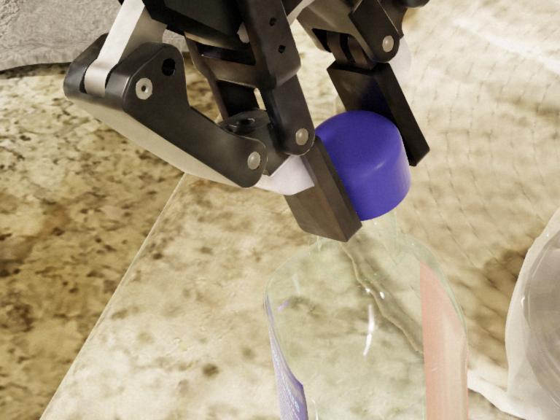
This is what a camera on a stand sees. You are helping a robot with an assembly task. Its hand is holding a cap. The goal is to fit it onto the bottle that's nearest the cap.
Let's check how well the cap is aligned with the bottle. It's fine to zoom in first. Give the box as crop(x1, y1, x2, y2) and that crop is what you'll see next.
crop(250, 90, 440, 280)
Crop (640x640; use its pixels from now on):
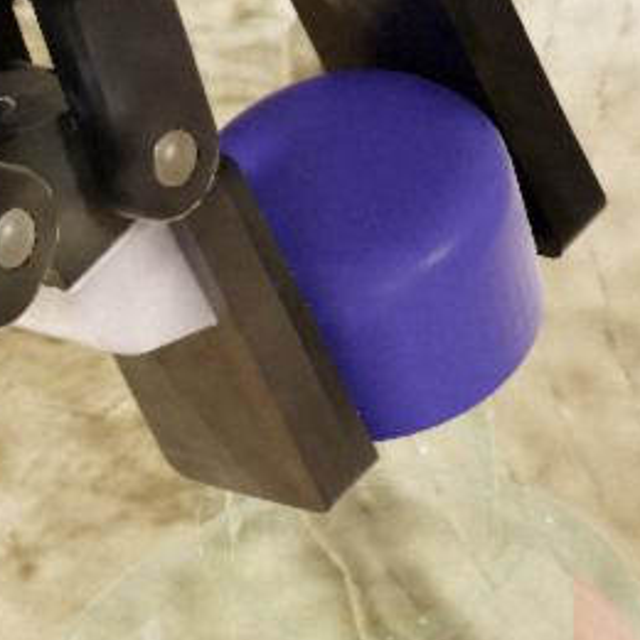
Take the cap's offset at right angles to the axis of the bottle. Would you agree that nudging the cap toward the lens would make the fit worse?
No
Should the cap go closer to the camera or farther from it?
Closer
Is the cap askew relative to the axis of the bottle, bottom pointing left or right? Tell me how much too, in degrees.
7° right
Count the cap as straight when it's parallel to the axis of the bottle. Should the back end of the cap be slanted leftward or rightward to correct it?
It should be slanted rightward.
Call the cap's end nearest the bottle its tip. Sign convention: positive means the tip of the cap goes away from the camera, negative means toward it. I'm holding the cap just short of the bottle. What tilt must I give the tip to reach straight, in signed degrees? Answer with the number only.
-2
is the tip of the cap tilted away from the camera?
yes
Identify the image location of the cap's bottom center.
(377, 319)
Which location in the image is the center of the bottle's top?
(354, 412)
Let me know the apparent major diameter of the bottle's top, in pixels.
274
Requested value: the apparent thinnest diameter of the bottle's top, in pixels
193
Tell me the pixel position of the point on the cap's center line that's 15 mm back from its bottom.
(347, 208)
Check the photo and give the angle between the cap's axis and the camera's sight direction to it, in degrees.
44
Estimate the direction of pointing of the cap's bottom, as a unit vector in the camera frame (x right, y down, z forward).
[0.21, 0.67, 0.71]
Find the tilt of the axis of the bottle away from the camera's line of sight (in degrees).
45
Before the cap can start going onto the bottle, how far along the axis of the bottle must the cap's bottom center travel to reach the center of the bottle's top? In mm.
9.4 mm
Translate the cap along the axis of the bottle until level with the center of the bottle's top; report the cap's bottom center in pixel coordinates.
(383, 391)
